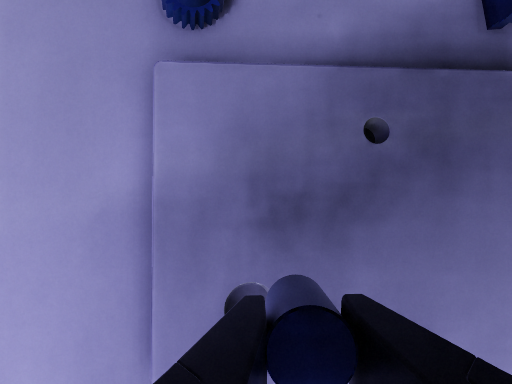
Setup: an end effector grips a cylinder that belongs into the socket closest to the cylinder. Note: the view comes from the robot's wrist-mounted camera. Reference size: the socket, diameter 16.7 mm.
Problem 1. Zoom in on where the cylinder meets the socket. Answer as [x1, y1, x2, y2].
[160, 144, 400, 384]
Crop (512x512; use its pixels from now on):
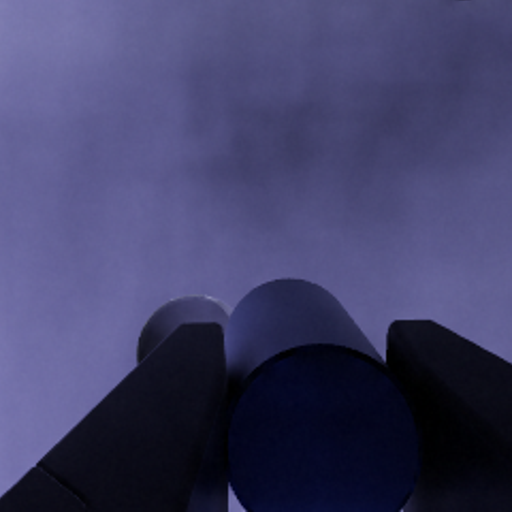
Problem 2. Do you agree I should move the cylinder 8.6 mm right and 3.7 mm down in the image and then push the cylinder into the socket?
No. That move goes the wrong way. Swing the cylinder's back end 8° right and 5° up in the image, pivoting on its leading end. Shift the cylinder 8.6 mm left and 3.7 mm down in the image. Then guide it straight in.
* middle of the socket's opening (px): (194, 353)
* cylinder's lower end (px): (289, 343)
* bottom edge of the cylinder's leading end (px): (289, 408)
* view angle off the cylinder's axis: 10°
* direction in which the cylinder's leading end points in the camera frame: [0.02, 0.05, 1.00]
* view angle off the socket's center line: 8°
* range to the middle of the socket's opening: 16.8 cm
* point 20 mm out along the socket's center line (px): (212, 367)
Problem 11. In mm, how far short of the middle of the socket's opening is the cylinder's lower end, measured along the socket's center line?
Hard to tell from nearly end-on: about 15 to 33 mm. A look from the side would settle it.
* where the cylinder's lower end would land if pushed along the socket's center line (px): (251, 327)
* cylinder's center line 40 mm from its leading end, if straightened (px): (378, 380)
